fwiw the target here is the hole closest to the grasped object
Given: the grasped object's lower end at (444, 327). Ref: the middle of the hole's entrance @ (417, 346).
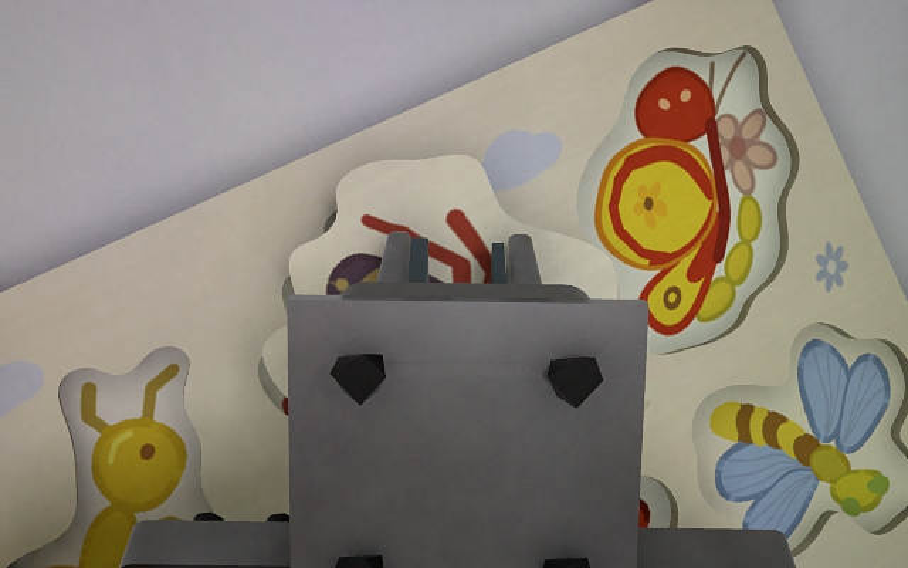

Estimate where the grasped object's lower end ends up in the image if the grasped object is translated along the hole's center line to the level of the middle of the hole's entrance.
(406, 326)
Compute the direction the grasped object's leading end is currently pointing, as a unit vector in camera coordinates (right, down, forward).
[-0.01, 0.03, 1.00]
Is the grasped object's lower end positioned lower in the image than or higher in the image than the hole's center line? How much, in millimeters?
higher, 4 mm
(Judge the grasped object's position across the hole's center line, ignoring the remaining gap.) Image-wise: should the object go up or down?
Down
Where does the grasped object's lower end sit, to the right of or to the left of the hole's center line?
left
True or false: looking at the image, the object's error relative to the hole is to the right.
False
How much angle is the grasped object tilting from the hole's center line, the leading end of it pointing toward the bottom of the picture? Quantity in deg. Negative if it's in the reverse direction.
0
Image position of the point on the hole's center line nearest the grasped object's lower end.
(456, 350)
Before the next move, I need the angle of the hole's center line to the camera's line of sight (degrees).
14°
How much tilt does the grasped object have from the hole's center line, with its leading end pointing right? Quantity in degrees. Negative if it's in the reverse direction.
+16
